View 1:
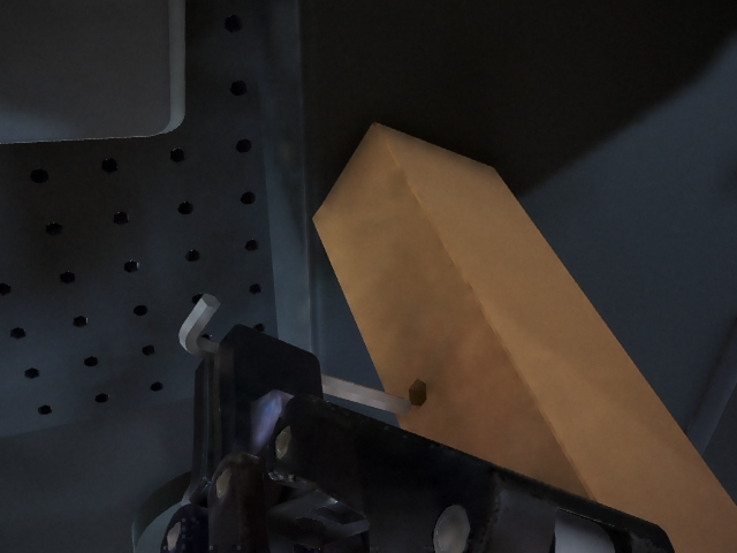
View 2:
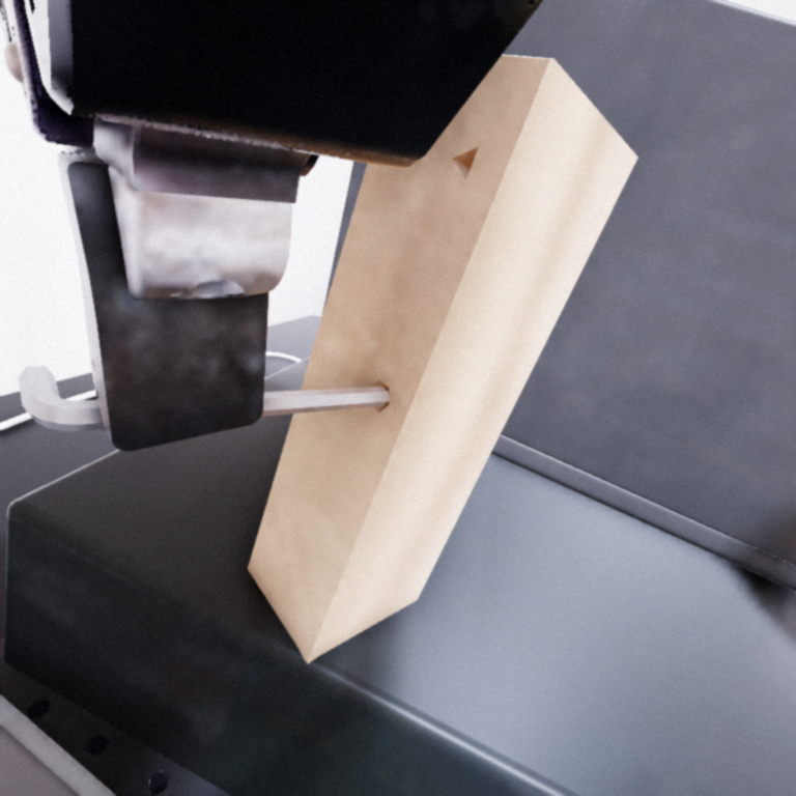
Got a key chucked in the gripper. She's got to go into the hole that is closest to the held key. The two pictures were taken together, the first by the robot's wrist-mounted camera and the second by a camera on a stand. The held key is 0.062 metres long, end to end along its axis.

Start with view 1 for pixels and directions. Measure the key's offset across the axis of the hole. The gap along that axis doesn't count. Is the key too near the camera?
No
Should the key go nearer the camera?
Yes
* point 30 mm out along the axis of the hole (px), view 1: [313, 375]
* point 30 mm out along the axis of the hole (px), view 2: [263, 402]
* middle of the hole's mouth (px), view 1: [417, 394]
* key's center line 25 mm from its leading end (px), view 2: [280, 402]
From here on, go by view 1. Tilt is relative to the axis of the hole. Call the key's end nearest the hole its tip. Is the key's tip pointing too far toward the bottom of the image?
Yes
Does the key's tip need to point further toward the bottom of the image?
No
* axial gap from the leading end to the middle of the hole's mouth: 0.2 cm
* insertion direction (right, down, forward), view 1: [0.81, 0.21, 0.55]
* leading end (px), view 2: [382, 396]
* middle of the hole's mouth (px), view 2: [378, 396]
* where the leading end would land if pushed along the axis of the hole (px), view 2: [390, 395]
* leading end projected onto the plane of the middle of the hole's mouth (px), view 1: [413, 408]
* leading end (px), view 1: [405, 407]
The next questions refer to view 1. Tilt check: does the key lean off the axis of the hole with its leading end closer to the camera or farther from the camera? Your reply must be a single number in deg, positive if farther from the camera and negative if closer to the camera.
1
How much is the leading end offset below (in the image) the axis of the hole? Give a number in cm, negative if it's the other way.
0.4
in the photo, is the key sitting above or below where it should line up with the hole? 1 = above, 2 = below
2
